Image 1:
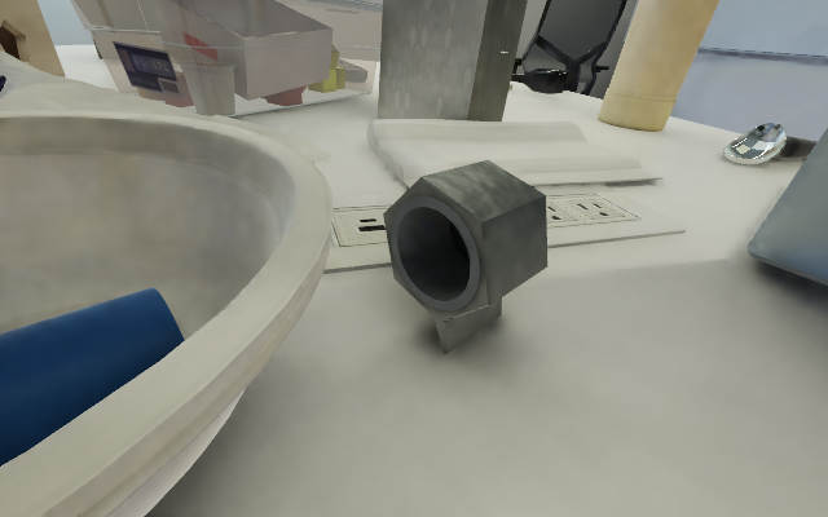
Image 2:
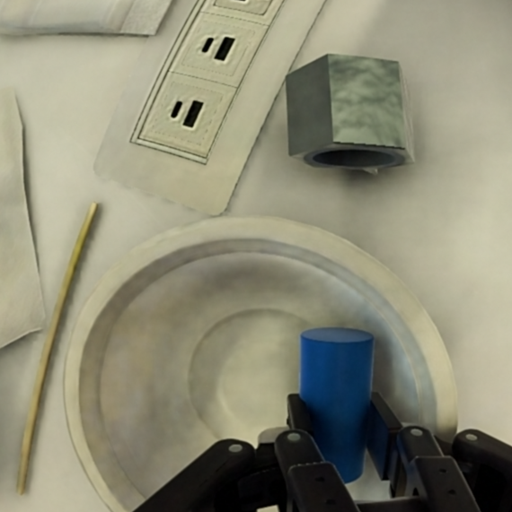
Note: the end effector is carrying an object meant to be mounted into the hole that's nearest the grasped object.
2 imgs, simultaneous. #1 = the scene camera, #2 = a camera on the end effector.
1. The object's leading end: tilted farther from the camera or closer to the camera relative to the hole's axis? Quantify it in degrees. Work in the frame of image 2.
1° farther
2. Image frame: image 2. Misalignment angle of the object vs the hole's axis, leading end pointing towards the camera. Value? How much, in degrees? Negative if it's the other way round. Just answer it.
-1
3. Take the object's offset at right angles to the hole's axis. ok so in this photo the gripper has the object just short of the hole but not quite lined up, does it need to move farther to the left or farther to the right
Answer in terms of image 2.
farther to the right
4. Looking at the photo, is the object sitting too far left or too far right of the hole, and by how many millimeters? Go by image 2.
Too far left, 7 mm
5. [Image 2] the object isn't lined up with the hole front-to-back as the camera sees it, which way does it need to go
forward, toward the camera
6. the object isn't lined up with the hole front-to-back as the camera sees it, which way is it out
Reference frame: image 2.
back, away from the camera
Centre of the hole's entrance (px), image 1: [430, 255]
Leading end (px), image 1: [182, 351]
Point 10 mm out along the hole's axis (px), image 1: [406, 265]
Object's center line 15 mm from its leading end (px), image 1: [90, 390]
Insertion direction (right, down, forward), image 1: [0.72, -0.32, 0.62]
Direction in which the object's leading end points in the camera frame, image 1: [0.71, -0.31, 0.63]
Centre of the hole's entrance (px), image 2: [354, 158]
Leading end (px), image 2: [337, 334]
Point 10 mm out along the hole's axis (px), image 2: [355, 184]
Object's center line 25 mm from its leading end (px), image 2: [335, 393]
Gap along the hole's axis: 68 mm
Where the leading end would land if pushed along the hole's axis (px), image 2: [336, 159]
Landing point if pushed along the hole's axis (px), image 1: [415, 252]
